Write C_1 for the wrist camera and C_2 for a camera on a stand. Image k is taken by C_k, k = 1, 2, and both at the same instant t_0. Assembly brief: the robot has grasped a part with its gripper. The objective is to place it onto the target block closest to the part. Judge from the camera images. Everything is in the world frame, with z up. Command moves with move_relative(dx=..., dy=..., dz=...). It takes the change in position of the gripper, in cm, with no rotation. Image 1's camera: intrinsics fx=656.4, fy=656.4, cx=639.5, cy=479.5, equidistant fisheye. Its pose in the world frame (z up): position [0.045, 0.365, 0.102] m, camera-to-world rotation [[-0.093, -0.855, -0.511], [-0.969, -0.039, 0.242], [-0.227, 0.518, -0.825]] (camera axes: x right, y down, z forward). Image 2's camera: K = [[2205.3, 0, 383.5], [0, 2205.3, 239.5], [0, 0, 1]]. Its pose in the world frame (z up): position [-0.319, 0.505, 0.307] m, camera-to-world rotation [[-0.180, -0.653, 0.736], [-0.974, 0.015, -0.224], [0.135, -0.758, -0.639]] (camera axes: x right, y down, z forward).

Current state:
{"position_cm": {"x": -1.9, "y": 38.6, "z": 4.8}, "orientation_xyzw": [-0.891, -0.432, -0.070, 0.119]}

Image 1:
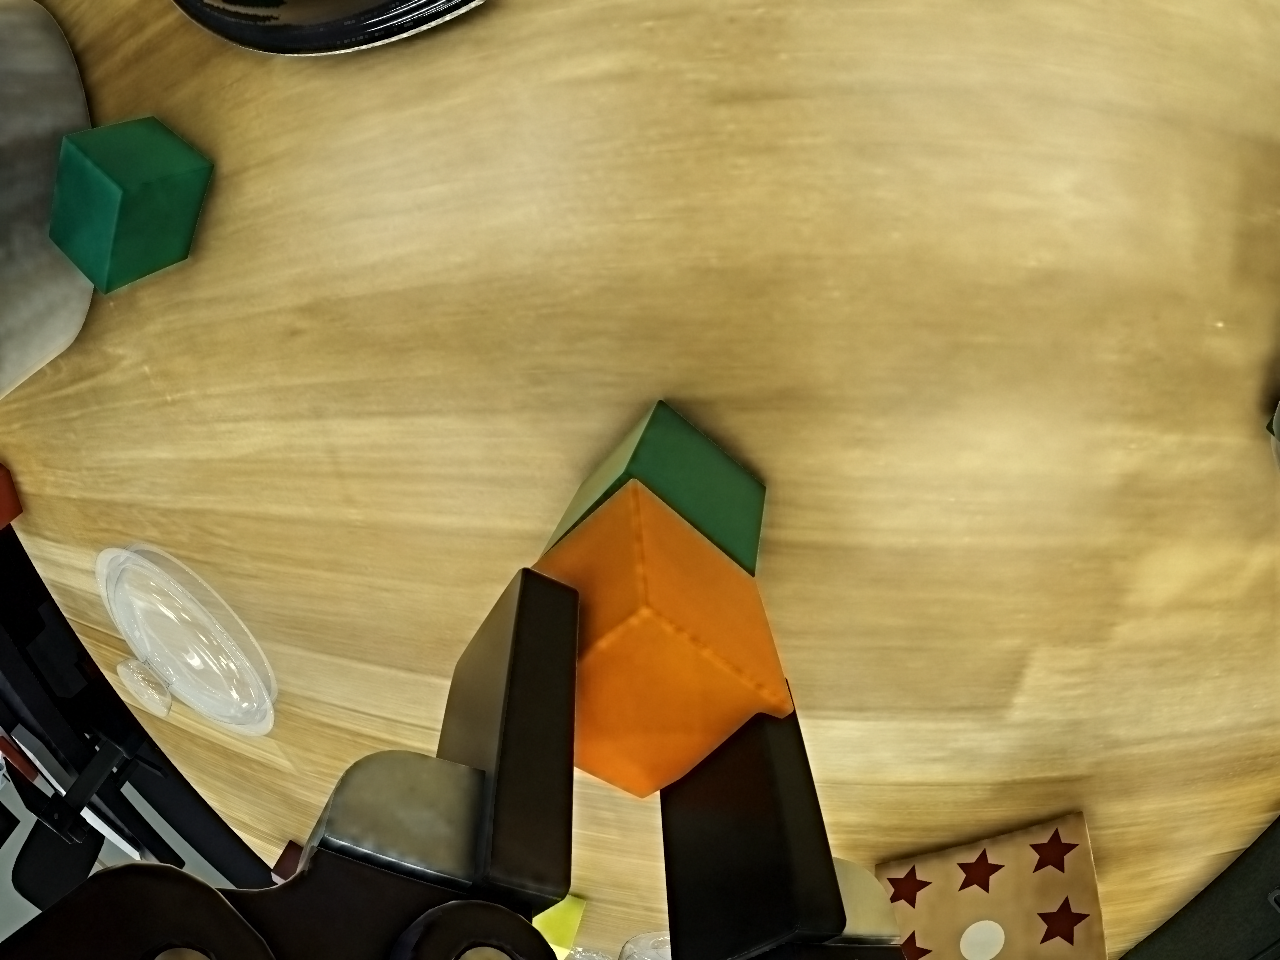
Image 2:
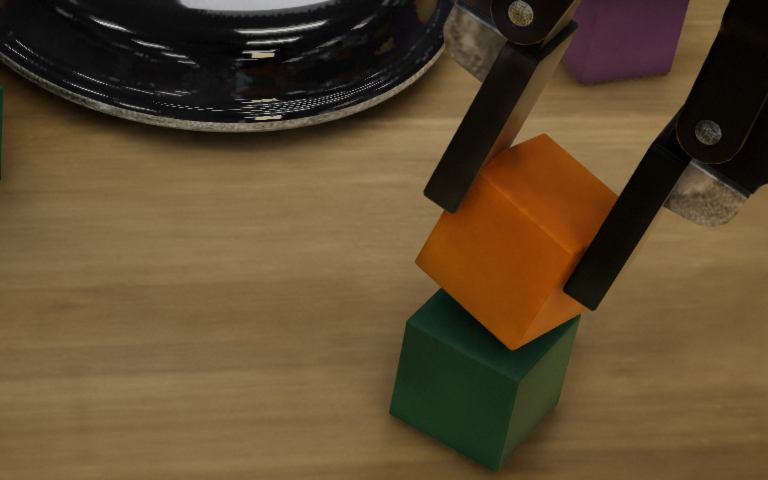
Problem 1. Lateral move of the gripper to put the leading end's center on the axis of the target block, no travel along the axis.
move_relative(dx=-0.2, dy=0.0, dz=0.0)
